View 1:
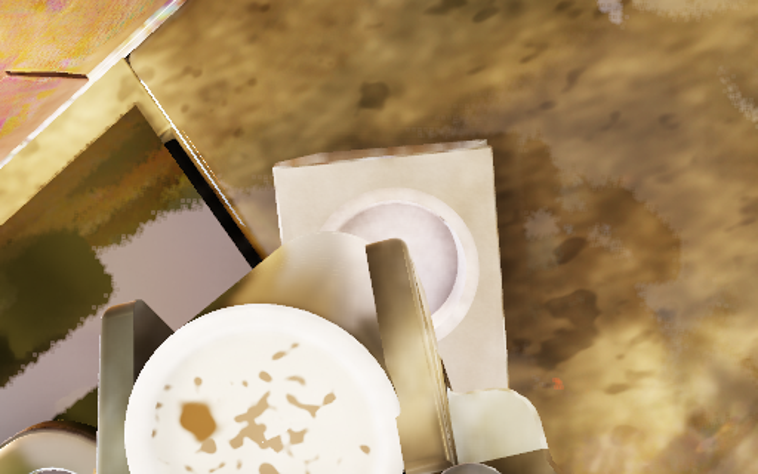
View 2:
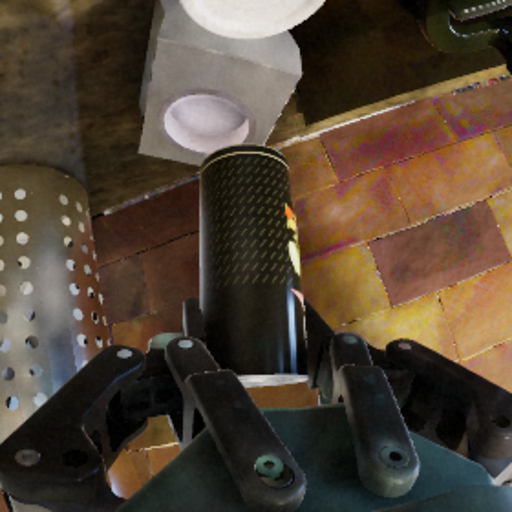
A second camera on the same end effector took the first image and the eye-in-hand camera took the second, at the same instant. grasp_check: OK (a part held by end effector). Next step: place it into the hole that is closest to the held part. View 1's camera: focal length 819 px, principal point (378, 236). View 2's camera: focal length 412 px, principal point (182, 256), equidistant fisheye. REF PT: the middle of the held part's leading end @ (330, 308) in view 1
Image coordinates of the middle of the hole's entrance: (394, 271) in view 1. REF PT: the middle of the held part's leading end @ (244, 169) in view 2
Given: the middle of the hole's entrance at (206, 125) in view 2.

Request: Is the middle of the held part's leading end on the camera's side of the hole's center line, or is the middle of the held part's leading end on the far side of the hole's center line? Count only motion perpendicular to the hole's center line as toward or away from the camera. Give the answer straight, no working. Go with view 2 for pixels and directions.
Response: far side
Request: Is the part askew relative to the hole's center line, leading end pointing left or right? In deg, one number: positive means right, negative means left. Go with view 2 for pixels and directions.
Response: -7.0
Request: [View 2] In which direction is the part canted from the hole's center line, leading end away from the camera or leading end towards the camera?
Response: towards
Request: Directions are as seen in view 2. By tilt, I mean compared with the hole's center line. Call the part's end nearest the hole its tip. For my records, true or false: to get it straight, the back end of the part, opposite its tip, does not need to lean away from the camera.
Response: True
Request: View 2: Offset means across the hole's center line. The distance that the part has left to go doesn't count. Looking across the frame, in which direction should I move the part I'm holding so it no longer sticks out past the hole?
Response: To the left.
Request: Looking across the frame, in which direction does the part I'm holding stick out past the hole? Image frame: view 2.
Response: To the right.
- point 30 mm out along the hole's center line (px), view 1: (407, 295)
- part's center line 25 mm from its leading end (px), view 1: (317, 332)
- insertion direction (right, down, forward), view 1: [-0.08, -0.15, 0.99]
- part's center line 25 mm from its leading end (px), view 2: (248, 219)
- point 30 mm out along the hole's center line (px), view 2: (199, 175)
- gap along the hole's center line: 23.4 mm
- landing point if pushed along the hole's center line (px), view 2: (246, 131)
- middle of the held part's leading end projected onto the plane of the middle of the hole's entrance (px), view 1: (328, 289)
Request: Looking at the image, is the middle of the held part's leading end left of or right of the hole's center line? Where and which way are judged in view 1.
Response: left
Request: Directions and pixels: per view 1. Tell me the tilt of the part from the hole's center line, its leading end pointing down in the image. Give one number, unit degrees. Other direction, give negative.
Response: 1.5
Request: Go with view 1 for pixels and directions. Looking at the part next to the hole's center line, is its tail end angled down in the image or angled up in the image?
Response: up
